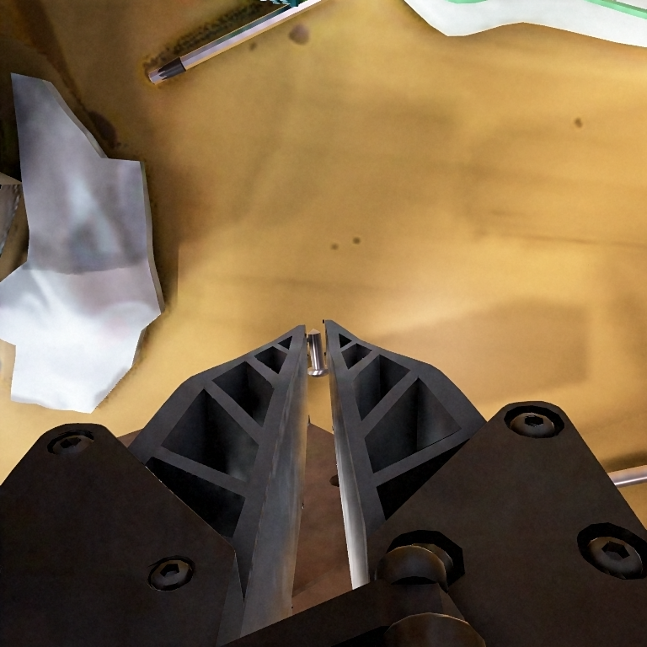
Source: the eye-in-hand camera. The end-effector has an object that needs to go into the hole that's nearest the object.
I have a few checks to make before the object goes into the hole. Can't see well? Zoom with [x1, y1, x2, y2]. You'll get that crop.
[200, 300, 490, 590]
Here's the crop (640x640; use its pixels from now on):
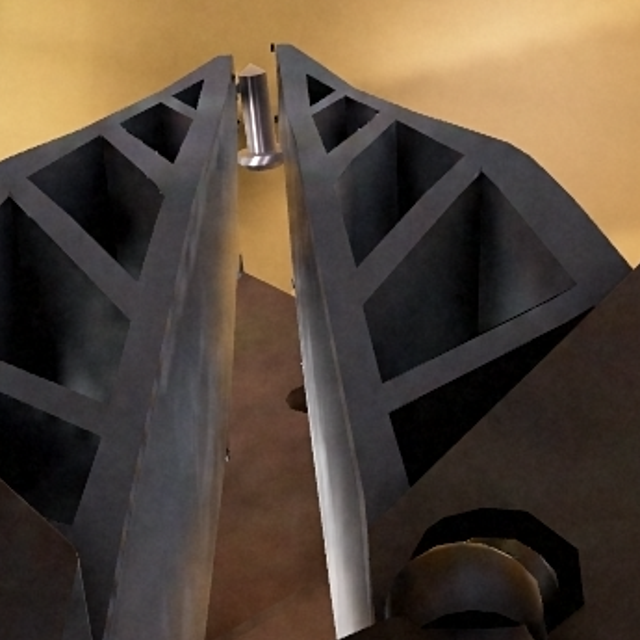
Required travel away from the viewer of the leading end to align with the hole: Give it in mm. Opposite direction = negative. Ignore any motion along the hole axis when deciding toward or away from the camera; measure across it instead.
+4.1
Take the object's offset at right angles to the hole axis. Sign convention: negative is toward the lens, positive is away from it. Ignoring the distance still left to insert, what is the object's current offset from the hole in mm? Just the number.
-4.1
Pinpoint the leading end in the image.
[265, 167]
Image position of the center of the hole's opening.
[314, 397]
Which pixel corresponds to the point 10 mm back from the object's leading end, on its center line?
[251, 67]
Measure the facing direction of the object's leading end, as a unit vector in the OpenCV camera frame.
[0.14, 0.98, 0.15]
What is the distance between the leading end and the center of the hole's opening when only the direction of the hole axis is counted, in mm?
27.6 mm
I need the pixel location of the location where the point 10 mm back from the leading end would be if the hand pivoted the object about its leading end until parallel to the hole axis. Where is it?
[251, 69]
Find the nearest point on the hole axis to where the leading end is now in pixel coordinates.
[281, 152]
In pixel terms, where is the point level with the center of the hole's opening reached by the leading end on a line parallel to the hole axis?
[300, 419]
